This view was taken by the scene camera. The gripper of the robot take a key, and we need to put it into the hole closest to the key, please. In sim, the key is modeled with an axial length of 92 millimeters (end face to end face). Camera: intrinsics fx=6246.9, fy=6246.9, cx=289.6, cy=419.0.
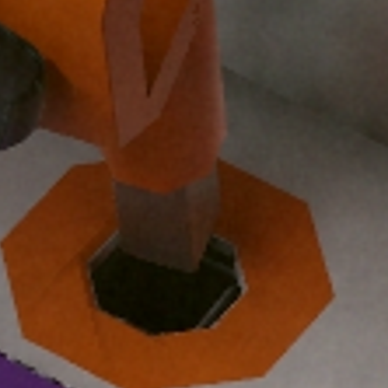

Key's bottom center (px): (173, 242)
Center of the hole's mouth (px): (166, 269)
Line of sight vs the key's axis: 28°
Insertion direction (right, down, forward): [-0.04, 0.66, 0.75]
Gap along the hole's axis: 2.4 mm
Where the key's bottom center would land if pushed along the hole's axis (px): (172, 258)
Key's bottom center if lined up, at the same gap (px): (167, 253)
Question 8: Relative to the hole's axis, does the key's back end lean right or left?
Left
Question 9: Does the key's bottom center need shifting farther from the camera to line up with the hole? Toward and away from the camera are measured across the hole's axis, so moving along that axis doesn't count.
No
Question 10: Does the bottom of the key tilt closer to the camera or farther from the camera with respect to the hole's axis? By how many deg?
15° farther
